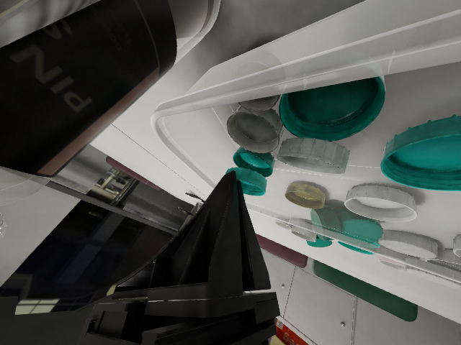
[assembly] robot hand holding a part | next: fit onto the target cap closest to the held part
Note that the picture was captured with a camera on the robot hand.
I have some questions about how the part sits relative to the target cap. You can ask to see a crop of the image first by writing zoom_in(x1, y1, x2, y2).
zoom_in(200, 120, 300, 220)
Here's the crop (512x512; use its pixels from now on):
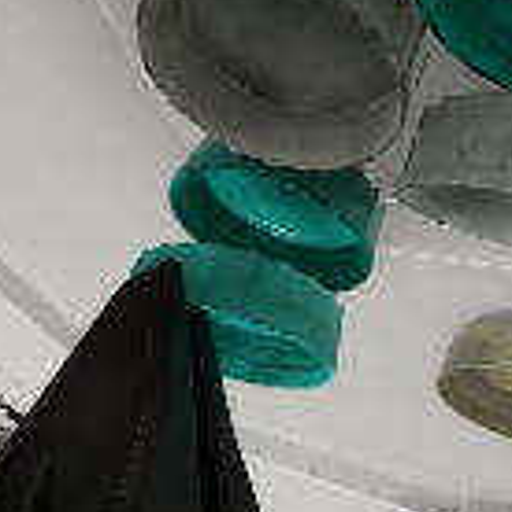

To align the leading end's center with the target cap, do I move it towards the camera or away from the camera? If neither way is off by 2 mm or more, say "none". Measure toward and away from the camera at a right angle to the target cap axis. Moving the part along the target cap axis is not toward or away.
none

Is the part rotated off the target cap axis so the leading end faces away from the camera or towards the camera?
towards

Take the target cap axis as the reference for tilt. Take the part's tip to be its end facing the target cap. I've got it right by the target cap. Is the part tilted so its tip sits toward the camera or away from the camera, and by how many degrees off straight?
Tip toward the camera, 2°

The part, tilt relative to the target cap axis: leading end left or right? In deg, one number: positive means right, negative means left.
-9
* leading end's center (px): (238, 289)
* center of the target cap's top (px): (265, 235)
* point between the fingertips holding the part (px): (157, 282)
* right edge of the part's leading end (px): (341, 320)
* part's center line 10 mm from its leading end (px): (224, 338)
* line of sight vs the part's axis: 69 degrees
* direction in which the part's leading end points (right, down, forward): [0.29, -0.89, 0.35]
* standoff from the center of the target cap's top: 12.6 mm
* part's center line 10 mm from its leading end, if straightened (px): (216, 335)
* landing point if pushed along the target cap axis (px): (264, 235)
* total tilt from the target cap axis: 9 degrees
